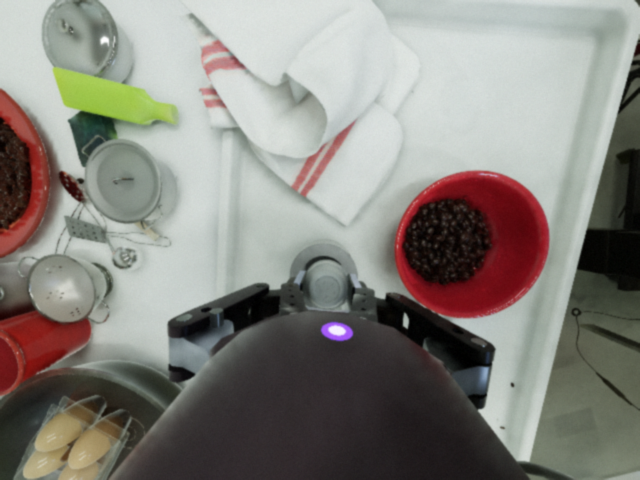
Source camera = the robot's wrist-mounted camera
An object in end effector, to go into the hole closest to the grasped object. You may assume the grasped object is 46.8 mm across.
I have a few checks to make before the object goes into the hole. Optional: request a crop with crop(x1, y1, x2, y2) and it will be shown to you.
crop(240, 260, 380, 400)
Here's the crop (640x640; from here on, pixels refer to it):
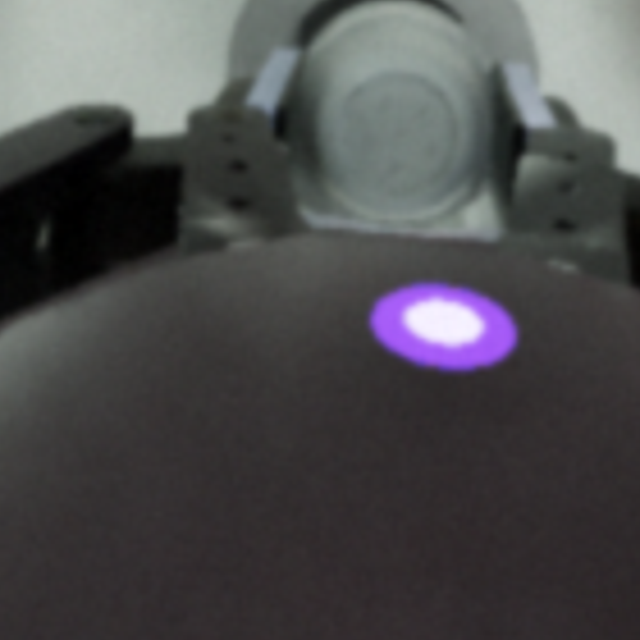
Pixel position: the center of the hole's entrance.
(381, 80)
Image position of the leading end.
(394, 98)
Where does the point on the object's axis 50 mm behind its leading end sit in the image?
(395, 119)
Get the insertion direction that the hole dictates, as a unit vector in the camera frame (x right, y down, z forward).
[0.05, -0.11, 0.99]
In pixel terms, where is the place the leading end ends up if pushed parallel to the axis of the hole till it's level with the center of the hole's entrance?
(395, 84)
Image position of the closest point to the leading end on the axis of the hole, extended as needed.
(379, 94)
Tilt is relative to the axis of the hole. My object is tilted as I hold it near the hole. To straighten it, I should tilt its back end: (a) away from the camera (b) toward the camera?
a
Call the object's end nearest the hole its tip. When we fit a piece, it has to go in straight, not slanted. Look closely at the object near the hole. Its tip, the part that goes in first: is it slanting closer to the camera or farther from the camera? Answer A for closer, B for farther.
B
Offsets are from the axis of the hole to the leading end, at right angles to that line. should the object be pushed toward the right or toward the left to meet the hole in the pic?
toward the left
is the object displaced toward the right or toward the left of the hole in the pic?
toward the right
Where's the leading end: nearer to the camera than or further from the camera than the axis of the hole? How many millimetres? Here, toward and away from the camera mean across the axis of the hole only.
Further, 0.6 mm
